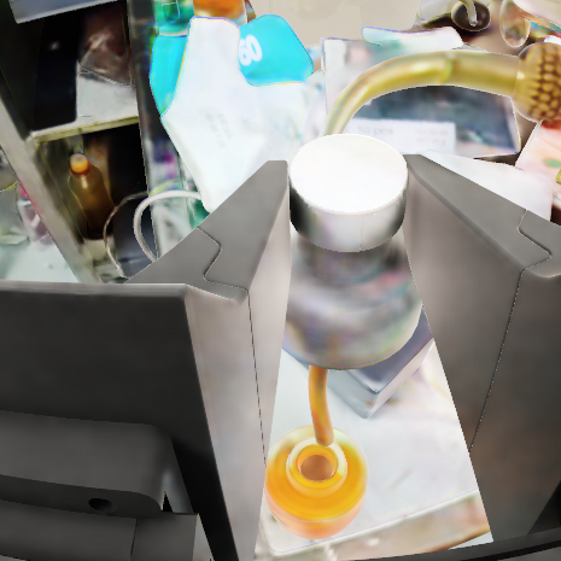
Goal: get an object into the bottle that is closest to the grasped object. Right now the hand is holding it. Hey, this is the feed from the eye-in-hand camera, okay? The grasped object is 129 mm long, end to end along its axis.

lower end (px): [324, 439]
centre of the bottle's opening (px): [317, 462]
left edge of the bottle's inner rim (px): [296, 462]
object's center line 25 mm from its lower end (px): [326, 410]
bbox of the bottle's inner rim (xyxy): [296, 443, 337, 481]
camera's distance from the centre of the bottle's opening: 21.8 cm
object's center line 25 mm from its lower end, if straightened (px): [327, 420]
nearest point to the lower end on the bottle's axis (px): [317, 458]
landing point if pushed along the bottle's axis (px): [324, 442]
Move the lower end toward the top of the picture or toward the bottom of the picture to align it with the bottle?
down
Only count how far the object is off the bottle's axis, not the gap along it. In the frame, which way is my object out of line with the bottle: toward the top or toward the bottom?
top
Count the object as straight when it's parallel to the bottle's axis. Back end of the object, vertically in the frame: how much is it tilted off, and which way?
8°, up
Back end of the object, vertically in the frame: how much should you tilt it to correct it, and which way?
8°, down
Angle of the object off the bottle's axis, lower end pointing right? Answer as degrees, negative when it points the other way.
0
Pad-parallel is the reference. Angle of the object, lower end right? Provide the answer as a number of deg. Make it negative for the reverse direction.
0
